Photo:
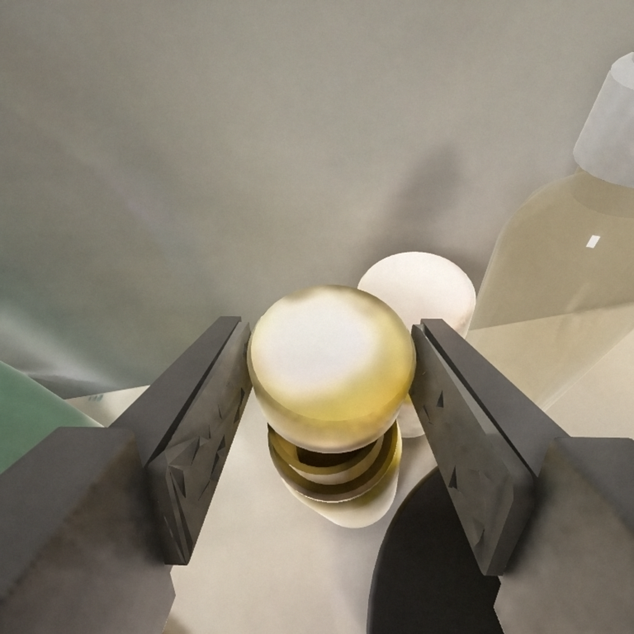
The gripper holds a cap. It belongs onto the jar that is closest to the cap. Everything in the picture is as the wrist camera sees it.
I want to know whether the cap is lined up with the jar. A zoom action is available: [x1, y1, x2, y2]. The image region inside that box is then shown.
[160, 220, 460, 520]
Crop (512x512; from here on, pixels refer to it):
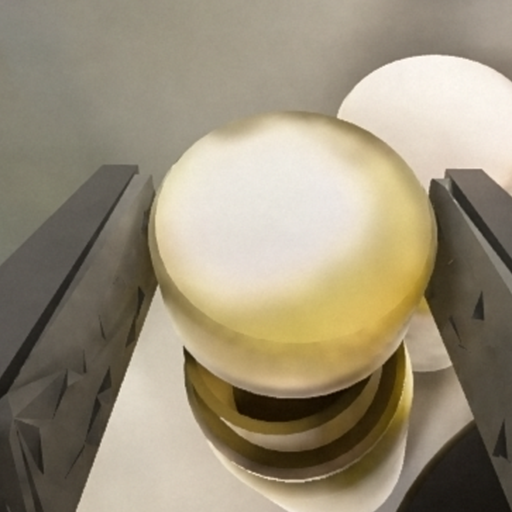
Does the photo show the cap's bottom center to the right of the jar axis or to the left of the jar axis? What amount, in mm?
4 mm right
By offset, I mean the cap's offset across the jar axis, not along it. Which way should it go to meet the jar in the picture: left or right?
Left
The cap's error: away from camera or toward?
Away from the camera.
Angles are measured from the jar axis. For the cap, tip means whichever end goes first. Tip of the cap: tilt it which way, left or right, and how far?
10° to the right
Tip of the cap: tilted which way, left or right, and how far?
10° to the left
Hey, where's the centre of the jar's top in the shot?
(279, 326)
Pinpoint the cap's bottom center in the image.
(289, 271)
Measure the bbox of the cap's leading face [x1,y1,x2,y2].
[163, 173, 415, 402]
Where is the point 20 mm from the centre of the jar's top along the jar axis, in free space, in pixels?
(249, 256)
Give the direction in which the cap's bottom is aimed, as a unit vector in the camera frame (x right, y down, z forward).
[0.00, 0.62, 0.79]
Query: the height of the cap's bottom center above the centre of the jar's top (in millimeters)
6
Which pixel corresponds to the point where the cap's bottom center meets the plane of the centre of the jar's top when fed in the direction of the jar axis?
(294, 289)
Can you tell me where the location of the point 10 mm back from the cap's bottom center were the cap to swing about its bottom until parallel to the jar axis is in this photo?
(276, 233)
